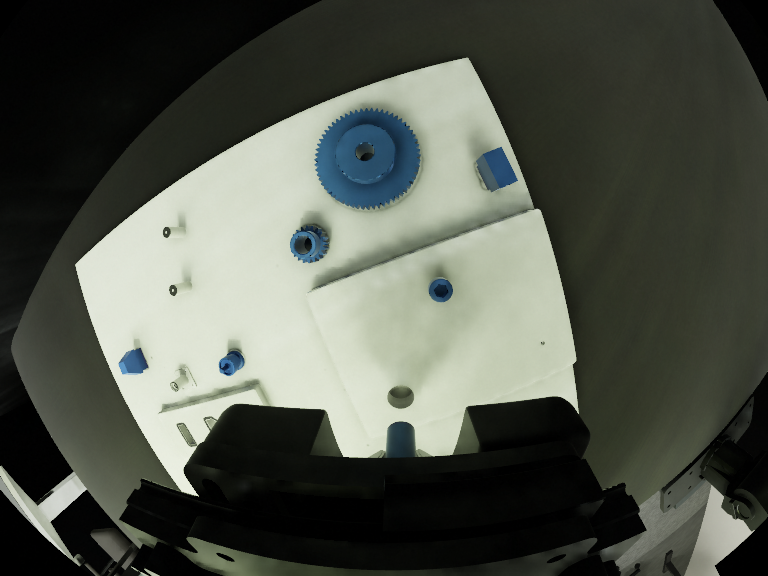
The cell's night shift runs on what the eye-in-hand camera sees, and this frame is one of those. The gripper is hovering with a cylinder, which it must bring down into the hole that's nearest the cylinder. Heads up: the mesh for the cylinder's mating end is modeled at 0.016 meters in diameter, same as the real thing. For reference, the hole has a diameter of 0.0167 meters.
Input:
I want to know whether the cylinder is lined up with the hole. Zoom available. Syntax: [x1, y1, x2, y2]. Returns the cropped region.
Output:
[330, 360, 450, 480]
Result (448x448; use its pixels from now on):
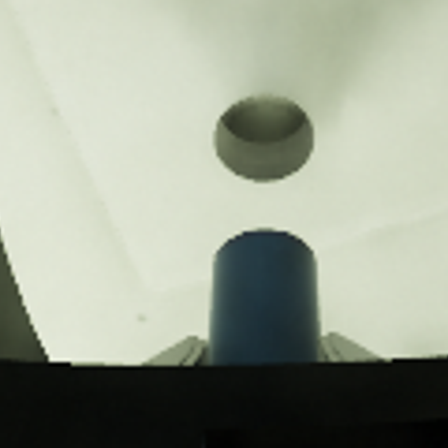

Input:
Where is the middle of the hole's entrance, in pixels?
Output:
[264, 139]

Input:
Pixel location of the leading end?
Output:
[264, 265]

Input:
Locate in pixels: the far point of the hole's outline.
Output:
[264, 182]

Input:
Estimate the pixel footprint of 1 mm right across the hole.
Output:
6.0

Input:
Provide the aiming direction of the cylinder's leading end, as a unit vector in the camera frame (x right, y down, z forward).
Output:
[0.05, -0.26, 0.96]

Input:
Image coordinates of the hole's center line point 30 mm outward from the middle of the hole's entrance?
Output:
[265, 235]

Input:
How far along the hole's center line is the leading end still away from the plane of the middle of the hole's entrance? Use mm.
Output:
24.3 mm

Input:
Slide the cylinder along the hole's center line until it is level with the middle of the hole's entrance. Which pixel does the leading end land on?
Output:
[264, 186]

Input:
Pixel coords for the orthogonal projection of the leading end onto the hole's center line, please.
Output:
[265, 215]

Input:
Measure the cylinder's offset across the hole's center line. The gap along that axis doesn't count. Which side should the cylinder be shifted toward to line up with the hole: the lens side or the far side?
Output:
the lens side

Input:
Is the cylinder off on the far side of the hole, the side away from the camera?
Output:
Yes

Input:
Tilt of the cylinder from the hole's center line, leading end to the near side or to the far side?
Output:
Near side

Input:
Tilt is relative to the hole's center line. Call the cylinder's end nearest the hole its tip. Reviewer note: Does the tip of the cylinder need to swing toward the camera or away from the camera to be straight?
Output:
The tip needs to swing 7° away from the camera.

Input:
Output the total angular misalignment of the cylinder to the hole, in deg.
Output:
7 degrees
